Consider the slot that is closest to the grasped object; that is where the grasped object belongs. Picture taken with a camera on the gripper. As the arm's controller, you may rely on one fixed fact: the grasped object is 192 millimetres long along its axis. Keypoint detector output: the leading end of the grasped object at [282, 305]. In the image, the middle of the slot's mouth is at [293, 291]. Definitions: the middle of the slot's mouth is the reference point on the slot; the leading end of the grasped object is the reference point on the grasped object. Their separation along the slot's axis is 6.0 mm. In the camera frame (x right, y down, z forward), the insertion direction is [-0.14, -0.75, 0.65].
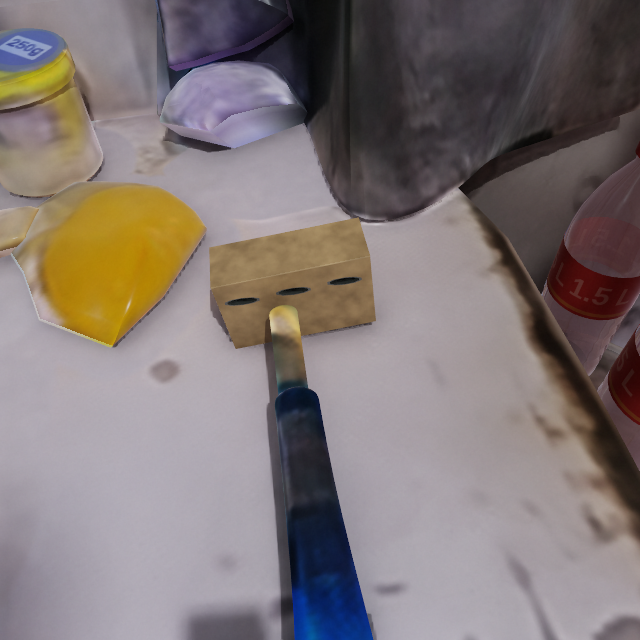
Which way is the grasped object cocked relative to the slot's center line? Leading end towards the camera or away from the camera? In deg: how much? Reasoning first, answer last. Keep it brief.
If it were straight, the grasped object would be seen about 47° from end-on
It's seen about 49° from end-on
Its rear end leans 49 - 47 = 2° away from the camera, so its leading end points towards the camera
So: 2 deg towards
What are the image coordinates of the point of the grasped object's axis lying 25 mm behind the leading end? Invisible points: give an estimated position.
[287, 347]
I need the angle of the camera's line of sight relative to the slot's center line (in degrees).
46
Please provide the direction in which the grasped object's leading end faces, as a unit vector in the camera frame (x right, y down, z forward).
[-0.14, -0.76, 0.64]
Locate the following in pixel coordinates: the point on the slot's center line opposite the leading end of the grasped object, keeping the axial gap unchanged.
[294, 300]
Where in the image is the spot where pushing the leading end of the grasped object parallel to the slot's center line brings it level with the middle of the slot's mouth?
[280, 296]
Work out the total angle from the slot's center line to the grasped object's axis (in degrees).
1
